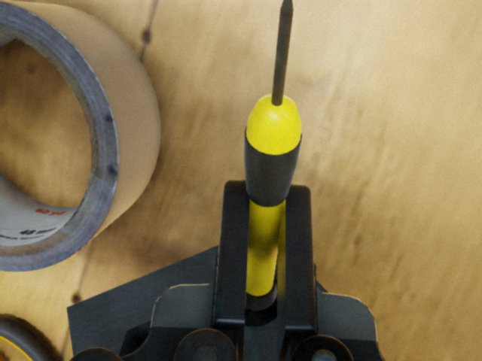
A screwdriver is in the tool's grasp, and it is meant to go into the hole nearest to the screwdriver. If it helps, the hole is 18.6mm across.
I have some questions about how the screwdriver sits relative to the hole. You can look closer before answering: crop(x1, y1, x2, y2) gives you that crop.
crop(160, 181, 340, 361)
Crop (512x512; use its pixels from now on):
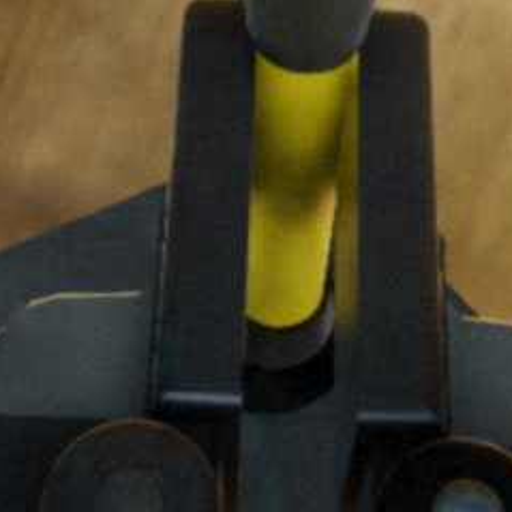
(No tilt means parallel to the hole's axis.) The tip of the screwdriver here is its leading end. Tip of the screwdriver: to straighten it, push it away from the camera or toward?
Toward
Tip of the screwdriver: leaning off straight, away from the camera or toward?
Away
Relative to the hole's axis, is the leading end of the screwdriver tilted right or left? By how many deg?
Left, 11°
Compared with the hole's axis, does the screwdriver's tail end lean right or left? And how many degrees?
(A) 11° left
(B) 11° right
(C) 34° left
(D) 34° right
B
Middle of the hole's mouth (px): (274, 337)
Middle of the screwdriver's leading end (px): (273, 322)
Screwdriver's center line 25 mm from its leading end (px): (286, 209)
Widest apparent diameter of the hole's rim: 169 px
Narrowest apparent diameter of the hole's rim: 145 px
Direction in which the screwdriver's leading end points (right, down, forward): [-0.03, 0.60, 0.80]
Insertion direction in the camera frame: [0.20, 0.66, 0.72]
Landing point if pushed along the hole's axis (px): (278, 336)
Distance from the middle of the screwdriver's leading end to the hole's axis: 0.5 mm
